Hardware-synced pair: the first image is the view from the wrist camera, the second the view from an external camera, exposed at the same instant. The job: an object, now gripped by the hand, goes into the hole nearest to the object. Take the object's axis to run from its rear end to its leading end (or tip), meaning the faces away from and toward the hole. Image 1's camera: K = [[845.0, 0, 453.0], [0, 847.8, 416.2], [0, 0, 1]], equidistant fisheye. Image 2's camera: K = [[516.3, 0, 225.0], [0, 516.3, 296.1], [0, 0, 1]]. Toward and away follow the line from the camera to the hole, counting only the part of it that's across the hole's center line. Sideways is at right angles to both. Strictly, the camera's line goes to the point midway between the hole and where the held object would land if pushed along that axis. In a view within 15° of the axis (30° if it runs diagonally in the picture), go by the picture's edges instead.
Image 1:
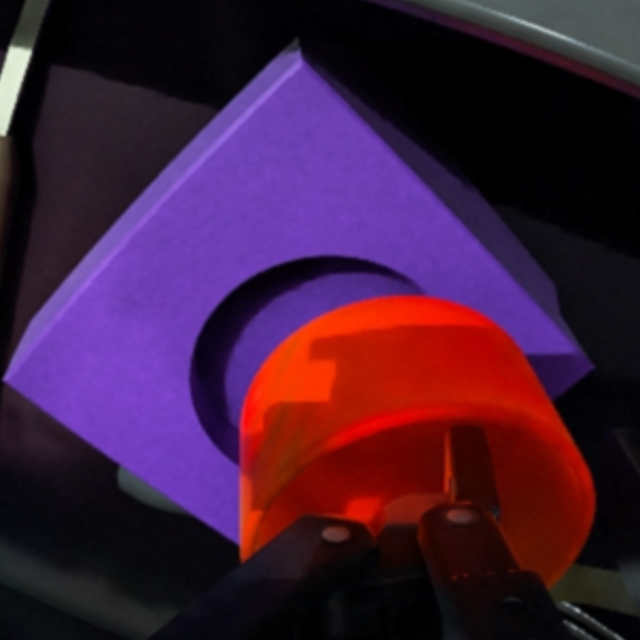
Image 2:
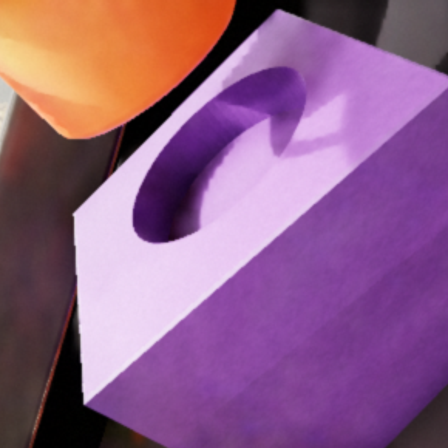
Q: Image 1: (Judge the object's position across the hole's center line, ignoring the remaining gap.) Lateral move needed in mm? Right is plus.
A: -11 mm
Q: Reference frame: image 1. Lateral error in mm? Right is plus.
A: 11 mm
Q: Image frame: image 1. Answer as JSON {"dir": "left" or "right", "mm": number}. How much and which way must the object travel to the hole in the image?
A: {"dir": "left", "mm": 11}
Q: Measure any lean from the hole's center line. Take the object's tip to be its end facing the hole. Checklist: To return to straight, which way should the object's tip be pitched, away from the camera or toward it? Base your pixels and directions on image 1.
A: The tip should be pitched 7° away from the camera.
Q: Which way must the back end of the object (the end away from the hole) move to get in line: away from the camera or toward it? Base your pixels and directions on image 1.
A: Toward it
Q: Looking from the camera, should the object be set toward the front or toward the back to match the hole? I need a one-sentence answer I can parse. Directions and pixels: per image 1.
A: It should be set toward the back.
